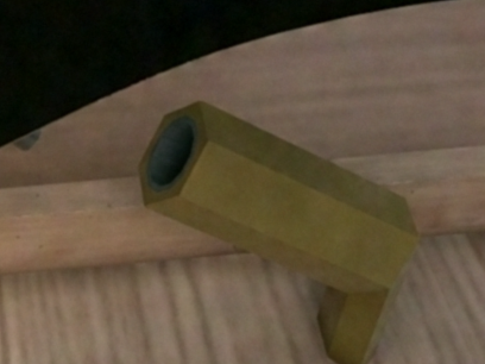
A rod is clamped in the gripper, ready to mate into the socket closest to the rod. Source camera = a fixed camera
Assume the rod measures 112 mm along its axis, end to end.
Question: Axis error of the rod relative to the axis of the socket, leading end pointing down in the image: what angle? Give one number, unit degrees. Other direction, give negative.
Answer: 9
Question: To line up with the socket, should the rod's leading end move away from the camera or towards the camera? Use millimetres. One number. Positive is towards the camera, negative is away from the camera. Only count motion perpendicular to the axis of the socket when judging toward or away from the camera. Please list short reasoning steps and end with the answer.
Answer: Leading end at (31, 138), socket at (171, 153)
Gap along the axis ≈ 17.7 mm
Pushed straight in, it lands at (129, 180)
Its miss has a component of 27.3 px away from the camera
Scale that way ≈ 3.23 px/mm
Offset = 27.3 / 3.23 = 8.5 mm
Final answer: 8.5
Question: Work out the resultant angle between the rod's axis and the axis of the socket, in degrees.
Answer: 10
